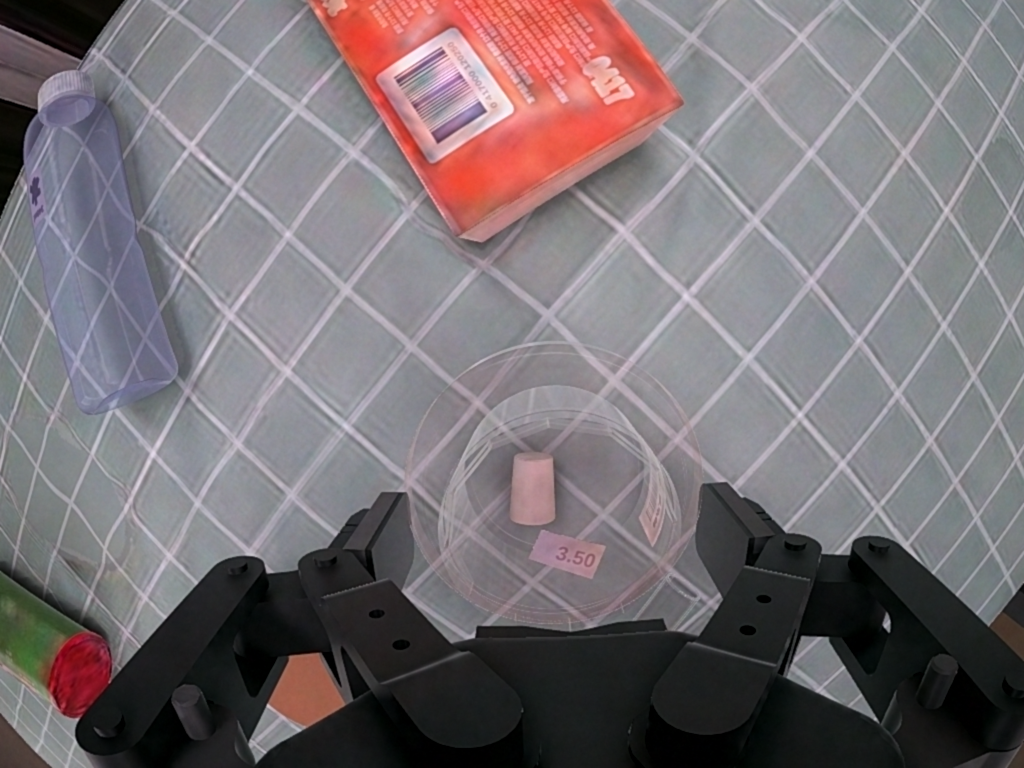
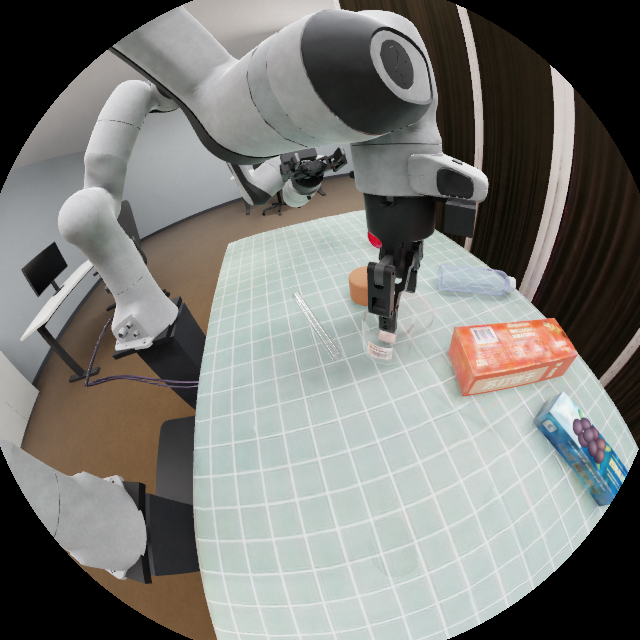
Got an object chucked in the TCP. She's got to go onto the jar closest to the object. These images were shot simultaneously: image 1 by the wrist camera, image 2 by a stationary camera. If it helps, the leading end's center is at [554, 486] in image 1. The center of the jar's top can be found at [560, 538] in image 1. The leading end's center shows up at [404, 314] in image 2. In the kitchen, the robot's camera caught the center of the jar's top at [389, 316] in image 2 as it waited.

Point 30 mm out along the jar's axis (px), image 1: [565, 586]
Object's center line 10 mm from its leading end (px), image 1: [555, 499]
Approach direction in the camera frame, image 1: [0.04, -0.16, 0.99]
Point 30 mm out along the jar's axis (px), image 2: [389, 300]
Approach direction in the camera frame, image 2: [0.16, 0.72, 0.68]
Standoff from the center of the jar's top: 10.4 mm
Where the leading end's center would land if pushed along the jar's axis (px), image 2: [403, 319]
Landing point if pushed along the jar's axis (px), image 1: [552, 474]

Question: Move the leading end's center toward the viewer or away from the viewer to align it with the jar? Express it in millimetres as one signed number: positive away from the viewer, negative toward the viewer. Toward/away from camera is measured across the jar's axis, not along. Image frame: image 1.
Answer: 21.9

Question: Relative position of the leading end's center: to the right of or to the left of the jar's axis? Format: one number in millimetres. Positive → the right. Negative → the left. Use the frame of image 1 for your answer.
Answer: -0.4

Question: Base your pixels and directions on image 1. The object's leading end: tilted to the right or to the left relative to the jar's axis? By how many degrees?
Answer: 0°
